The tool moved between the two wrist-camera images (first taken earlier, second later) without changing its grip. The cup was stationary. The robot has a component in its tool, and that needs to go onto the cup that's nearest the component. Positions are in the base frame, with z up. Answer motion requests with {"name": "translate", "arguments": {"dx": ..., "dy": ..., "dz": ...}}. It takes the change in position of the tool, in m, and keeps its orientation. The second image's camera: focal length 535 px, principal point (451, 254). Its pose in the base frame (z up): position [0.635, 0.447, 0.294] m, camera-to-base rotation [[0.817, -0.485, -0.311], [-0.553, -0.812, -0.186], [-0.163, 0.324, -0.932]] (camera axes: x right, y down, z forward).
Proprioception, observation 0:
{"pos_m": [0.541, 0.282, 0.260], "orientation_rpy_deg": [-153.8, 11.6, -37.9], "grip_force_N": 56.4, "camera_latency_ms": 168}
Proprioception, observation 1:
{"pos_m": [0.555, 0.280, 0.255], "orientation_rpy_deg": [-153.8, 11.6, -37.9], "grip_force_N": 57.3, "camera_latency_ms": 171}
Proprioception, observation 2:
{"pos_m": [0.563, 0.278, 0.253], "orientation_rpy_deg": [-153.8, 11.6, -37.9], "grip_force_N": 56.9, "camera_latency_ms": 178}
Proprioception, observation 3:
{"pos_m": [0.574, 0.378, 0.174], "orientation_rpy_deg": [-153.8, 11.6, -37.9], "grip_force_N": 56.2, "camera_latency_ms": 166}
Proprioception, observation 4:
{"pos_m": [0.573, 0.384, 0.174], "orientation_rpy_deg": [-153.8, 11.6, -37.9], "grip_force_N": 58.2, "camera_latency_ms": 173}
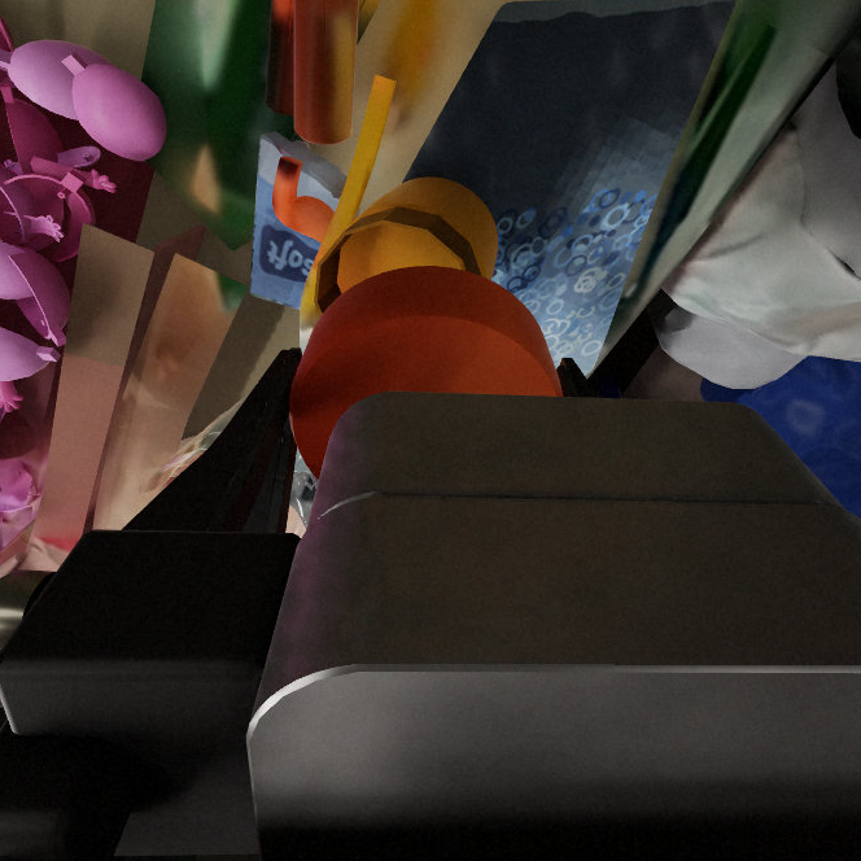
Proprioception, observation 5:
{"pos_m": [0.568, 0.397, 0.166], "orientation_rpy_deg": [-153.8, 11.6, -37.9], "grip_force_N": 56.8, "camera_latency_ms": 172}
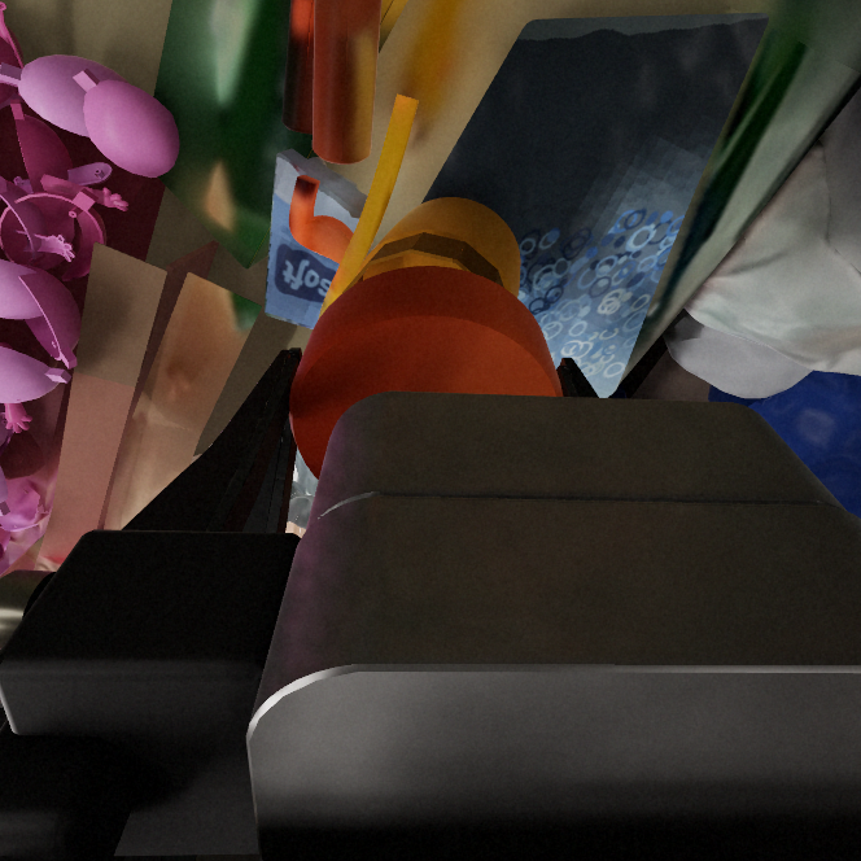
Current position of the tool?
[0.568, 0.397, 0.166]
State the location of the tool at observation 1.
[0.555, 0.280, 0.255]
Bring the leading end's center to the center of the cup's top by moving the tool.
{"name": "translate", "arguments": {"dx": -0.013, "dy": 0.000, "dz": -0.039}}
